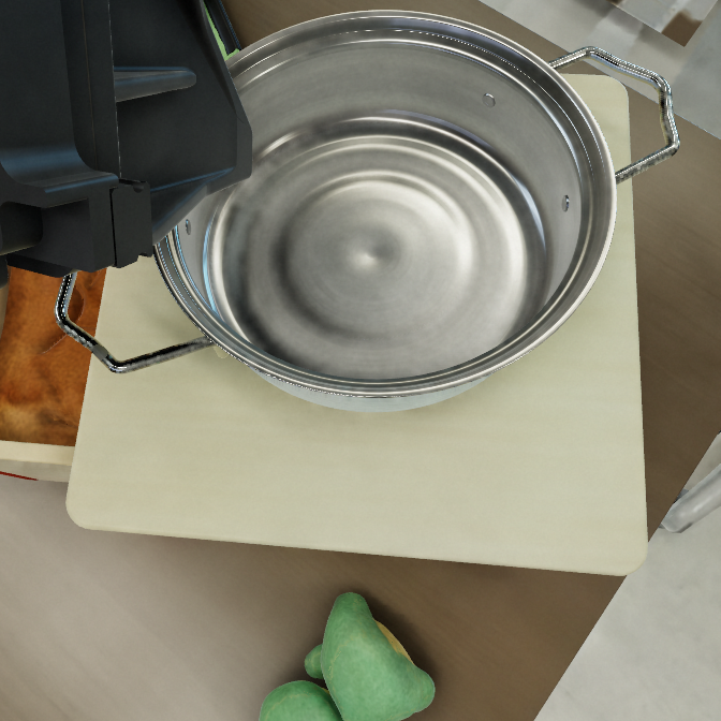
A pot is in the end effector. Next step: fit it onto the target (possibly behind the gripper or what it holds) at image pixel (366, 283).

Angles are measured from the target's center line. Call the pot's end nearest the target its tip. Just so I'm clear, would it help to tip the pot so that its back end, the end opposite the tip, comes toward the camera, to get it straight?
Yes

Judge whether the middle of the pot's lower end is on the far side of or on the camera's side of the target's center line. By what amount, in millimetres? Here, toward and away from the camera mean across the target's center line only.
far side, 0.5 mm

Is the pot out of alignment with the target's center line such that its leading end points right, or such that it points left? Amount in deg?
right, 3 deg

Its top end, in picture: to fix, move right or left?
right

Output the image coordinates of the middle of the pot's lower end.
[372, 254]

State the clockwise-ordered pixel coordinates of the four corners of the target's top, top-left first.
[144, 52], [629, 74], [651, 579], [59, 526]

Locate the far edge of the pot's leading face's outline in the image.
[390, 125]

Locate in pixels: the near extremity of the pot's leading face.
[350, 409]

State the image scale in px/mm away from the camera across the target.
3.3

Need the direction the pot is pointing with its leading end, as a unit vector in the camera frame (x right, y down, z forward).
[0.08, 0.36, 0.93]

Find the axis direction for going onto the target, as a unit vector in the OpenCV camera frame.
[0.04, 0.25, 0.97]

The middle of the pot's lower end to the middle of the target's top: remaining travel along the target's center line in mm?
17.7 mm

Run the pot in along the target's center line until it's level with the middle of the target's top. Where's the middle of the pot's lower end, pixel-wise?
[368, 281]
